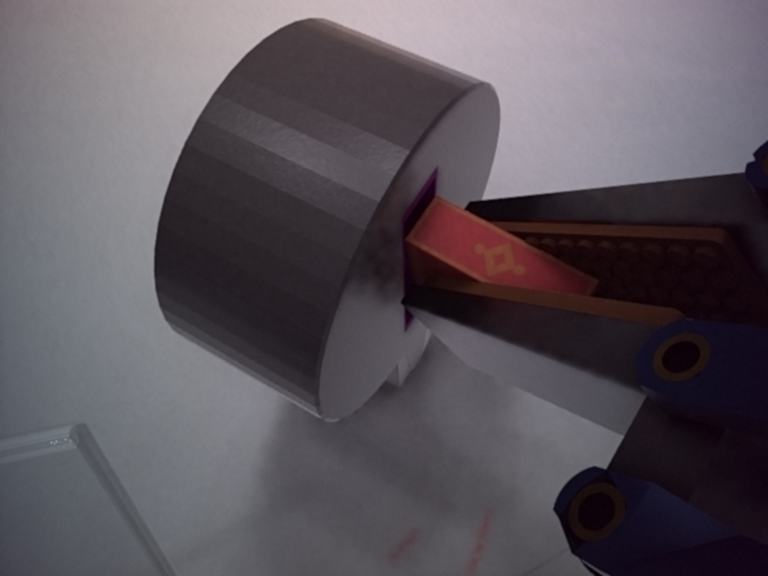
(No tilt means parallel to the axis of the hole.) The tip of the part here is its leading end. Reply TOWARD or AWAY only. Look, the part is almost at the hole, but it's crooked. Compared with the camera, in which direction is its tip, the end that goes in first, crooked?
AWAY

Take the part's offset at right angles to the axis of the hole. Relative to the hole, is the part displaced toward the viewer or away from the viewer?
Toward the viewer

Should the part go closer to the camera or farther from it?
Farther

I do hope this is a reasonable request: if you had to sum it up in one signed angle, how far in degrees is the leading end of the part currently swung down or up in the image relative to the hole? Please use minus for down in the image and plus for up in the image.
+3°

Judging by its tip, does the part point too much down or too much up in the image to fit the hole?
up

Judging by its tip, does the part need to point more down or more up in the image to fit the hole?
down
